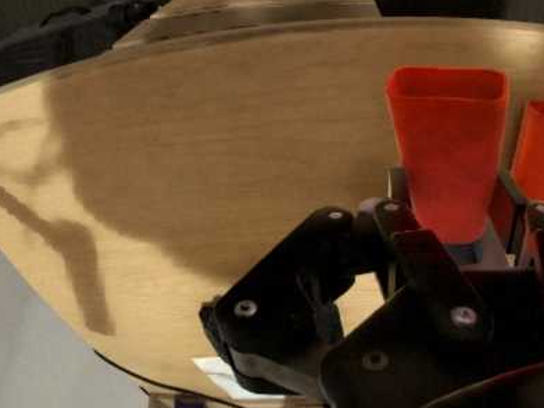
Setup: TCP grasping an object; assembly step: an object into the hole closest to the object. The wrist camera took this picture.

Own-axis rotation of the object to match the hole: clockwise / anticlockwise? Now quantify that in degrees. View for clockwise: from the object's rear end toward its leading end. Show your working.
Across its leading end, its midline runs from (434, 231) to (469, 234)
Matched to the hole, that would run from (435, 236) to (468, 229)
So it's rolled about 20° clockwise
=> 20° anticlockwise
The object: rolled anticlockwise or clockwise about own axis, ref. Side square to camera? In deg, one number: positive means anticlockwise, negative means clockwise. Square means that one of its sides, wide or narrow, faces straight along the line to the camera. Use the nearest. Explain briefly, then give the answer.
Across its leading end, its midline runs from (434, 231) to (469, 234)
Square to the camera, that would run from (434, 233) to (469, 232)
So it's rolled about 7° clockwise
=> -7
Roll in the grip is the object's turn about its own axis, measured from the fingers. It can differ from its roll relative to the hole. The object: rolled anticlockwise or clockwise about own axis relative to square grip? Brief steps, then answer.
Across its leading end, its midline runs from (434, 231) to (469, 234)
Square in the fingers, that would run from (434, 234) to (469, 231)
So it's rolled about 11° clockwise
=> clockwise
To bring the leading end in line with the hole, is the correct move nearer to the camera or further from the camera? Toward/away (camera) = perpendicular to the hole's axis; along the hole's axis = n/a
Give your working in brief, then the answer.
Leading end at (452, 233), hole at (448, 251)
Gap along the axis ≈ 2.7 mm
Pushed straight in, it lands at (451, 235)
Its miss has a component of 16.4 px further from the camera
Scale that way ≈ 1.57 px/mm
Offset = 16.4 / 1.57 = 10.4 mm
=> nearer
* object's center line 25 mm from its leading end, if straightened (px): (456, 208)
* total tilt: 6°
